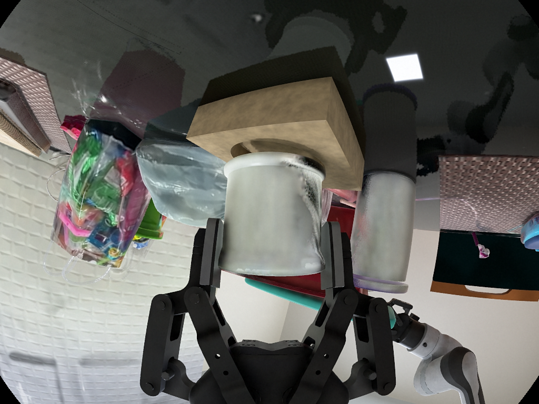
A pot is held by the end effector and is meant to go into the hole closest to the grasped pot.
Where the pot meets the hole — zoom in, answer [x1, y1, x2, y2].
[190, 90, 400, 300]
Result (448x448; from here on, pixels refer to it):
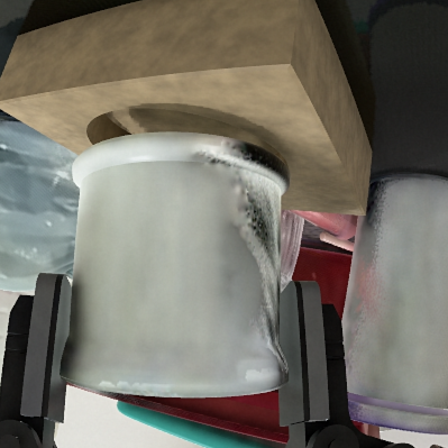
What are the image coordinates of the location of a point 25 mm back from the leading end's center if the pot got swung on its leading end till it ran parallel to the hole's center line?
(162, 251)
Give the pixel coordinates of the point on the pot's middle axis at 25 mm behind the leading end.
(177, 253)
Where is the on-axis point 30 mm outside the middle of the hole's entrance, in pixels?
(165, 247)
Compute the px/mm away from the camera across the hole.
1.1
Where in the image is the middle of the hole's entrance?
(186, 156)
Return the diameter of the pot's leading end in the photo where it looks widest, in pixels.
215
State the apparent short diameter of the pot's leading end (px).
67
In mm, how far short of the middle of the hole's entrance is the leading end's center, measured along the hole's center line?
7.4 mm
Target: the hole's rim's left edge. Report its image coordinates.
(86, 135)
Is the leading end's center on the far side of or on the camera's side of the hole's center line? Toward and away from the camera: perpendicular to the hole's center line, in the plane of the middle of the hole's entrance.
camera's side
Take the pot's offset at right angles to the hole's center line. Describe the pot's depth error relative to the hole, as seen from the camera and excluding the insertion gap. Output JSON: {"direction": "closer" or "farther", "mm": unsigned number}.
{"direction": "closer", "mm": 7.4}
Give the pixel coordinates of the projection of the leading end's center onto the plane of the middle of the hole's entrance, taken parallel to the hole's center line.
(186, 148)
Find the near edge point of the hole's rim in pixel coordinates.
(196, 114)
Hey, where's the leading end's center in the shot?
(181, 170)
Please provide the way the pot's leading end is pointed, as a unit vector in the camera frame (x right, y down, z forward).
[0.05, -0.99, 0.16]
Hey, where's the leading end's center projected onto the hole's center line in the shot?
(181, 178)
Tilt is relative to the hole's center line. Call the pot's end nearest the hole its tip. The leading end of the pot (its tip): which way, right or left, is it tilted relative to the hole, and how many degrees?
Left, 10°
